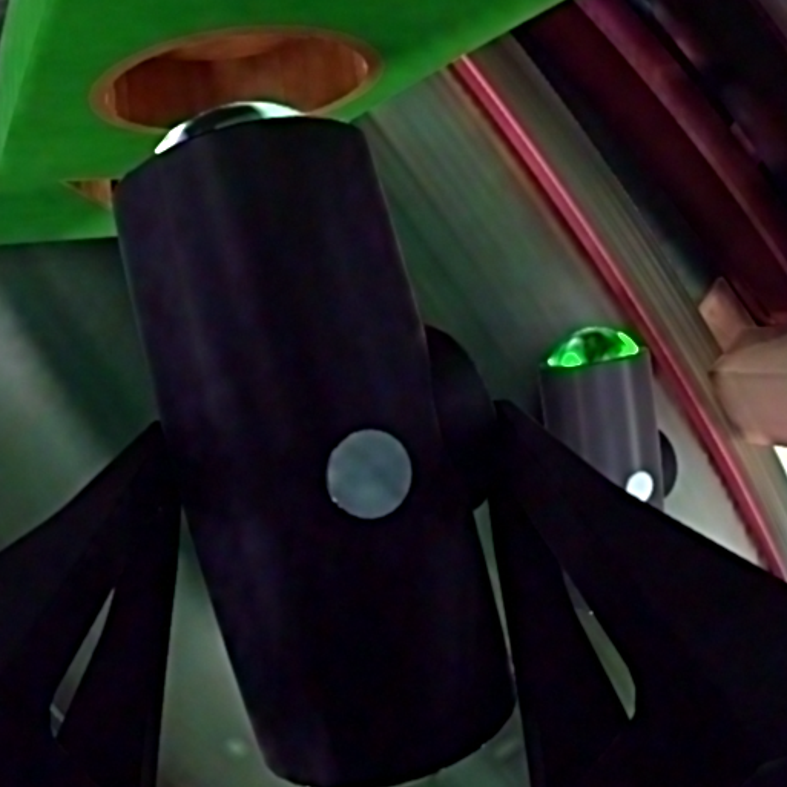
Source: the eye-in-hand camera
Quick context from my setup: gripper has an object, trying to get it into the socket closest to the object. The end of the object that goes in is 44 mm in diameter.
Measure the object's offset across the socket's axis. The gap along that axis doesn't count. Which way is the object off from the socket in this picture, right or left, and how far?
Left, 2.6 mm
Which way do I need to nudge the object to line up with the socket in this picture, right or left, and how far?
Right, 2.6 mm
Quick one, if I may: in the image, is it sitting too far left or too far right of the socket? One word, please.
left
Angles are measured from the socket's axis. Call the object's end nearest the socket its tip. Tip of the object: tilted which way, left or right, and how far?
7° to the left
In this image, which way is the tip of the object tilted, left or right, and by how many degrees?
Left, 7 degrees
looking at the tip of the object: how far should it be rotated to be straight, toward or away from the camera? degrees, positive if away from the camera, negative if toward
-6°
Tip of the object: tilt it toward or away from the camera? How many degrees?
Toward, 6°
